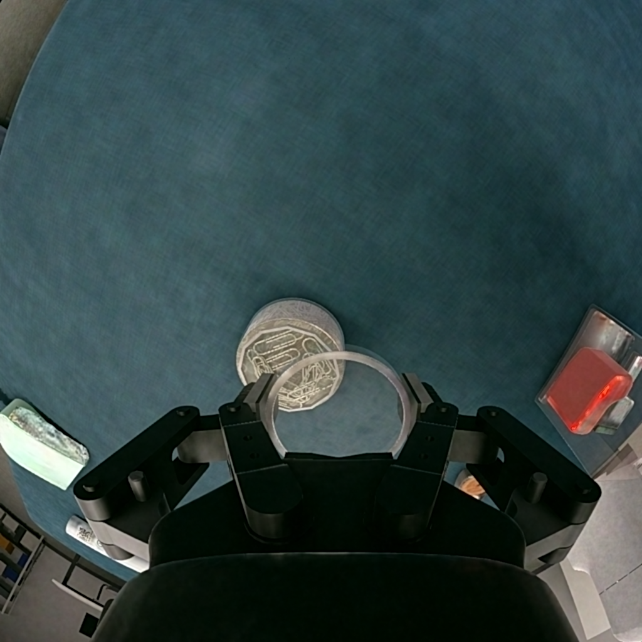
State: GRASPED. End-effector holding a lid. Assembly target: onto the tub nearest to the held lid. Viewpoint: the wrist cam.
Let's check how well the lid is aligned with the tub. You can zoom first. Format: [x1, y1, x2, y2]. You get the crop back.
[200, 210, 550, 560]
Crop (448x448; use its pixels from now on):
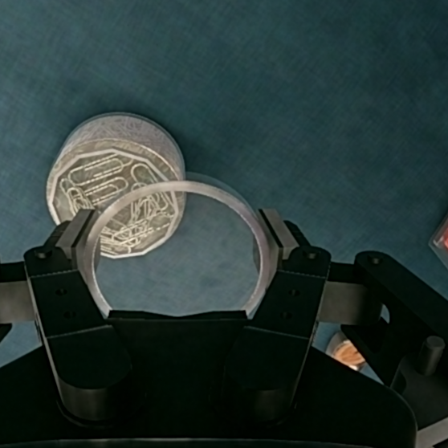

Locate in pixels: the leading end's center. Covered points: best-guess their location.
(177, 255)

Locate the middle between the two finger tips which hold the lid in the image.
(177, 235)

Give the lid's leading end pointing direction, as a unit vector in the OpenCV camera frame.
[0.05, -0.19, 0.98]

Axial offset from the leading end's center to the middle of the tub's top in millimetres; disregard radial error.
29.6 mm

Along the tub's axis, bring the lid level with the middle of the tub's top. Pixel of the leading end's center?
(176, 208)

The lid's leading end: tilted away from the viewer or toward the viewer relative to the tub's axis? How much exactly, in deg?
Away, 13.1°

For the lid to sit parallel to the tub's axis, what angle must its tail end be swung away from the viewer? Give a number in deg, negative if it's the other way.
13.1

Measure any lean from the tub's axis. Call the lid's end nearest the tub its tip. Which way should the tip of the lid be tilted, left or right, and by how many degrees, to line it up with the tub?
Left, 2.1 degrees

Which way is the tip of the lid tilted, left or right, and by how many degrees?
Right, 2.1 degrees

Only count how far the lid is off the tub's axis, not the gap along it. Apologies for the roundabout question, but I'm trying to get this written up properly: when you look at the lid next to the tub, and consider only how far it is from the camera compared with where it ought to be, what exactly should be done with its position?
Move it farther from the camera

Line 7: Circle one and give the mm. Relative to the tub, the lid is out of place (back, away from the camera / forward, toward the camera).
Forward, toward the camera, 3.5 mm

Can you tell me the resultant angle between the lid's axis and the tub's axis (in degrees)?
13.3°
